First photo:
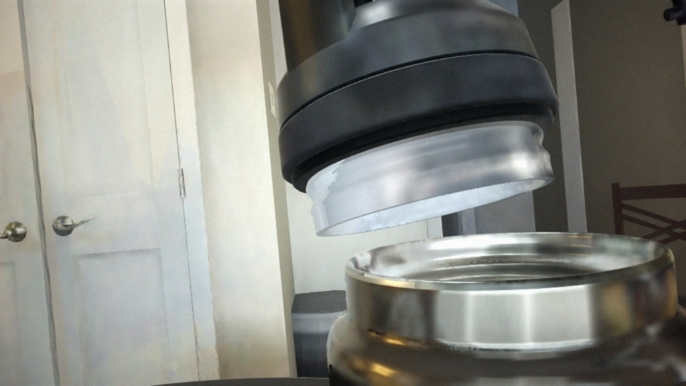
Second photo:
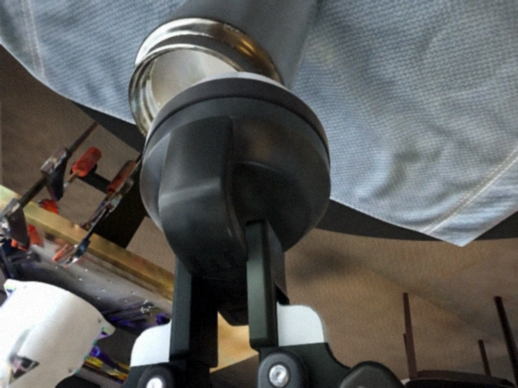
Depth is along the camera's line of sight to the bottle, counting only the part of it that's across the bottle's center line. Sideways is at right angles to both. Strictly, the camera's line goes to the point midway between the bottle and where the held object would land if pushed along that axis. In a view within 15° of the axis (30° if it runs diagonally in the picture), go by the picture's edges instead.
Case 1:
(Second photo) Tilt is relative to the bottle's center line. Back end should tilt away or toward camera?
away

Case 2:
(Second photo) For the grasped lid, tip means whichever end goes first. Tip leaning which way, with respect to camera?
Away from the camera.

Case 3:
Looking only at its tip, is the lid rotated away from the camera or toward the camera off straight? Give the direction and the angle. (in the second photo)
Away from the camera, 7°

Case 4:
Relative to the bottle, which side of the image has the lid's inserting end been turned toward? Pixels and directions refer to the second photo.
Left

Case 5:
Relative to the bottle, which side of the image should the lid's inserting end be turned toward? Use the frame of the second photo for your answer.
Right

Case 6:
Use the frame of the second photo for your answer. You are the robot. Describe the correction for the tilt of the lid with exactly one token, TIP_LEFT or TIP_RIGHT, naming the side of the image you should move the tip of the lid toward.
TIP_RIGHT

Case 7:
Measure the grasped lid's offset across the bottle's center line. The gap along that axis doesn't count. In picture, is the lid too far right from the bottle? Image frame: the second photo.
Yes
